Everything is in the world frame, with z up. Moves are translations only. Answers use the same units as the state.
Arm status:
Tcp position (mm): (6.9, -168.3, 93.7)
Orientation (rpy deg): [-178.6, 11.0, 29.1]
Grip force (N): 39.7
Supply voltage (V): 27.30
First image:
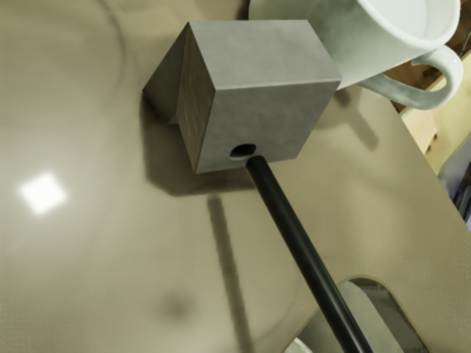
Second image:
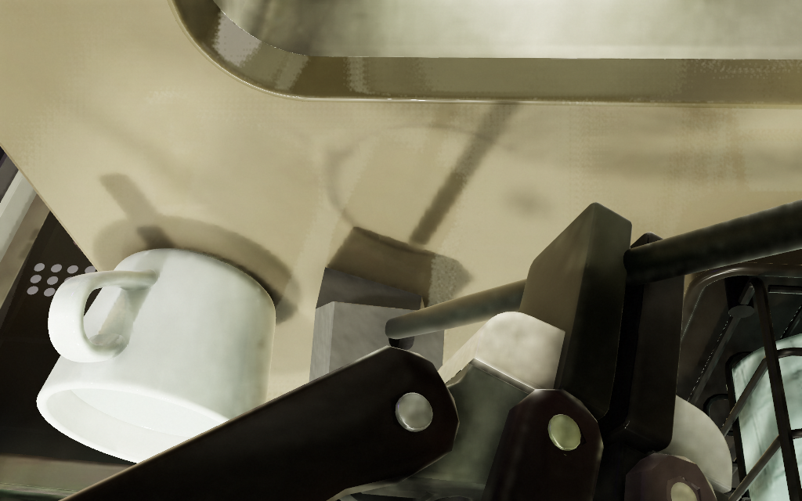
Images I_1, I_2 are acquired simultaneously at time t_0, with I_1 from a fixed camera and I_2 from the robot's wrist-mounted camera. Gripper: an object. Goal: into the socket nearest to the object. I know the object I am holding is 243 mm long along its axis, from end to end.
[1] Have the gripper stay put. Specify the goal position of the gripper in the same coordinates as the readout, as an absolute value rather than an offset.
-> (6.9, -168.3, 93.7)
